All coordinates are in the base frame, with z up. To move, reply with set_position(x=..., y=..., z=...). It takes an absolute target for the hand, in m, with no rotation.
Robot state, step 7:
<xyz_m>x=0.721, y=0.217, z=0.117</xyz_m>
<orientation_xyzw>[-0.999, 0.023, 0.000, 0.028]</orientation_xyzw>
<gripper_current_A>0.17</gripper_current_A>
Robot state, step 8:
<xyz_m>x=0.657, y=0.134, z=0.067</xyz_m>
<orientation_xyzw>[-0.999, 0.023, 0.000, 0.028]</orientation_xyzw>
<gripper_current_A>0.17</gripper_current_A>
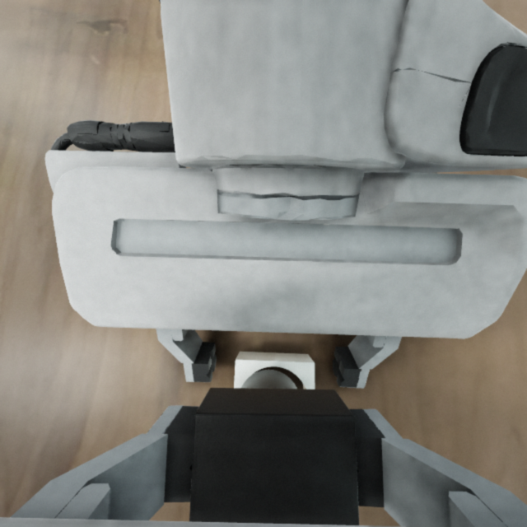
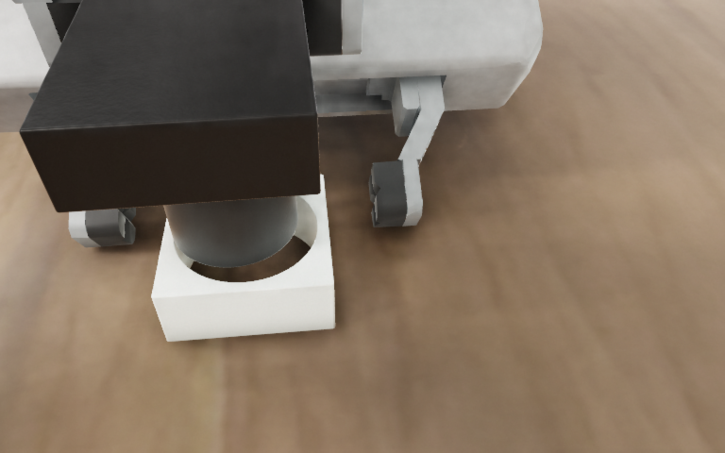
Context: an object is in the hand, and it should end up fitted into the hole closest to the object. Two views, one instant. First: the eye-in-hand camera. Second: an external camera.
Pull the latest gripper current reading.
0.17 A
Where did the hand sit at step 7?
x=0.721, y=0.217, z=0.117
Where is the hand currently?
x=0.657, y=0.134, z=0.067
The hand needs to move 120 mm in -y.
set_position(x=0.657, y=0.014, z=0.067)
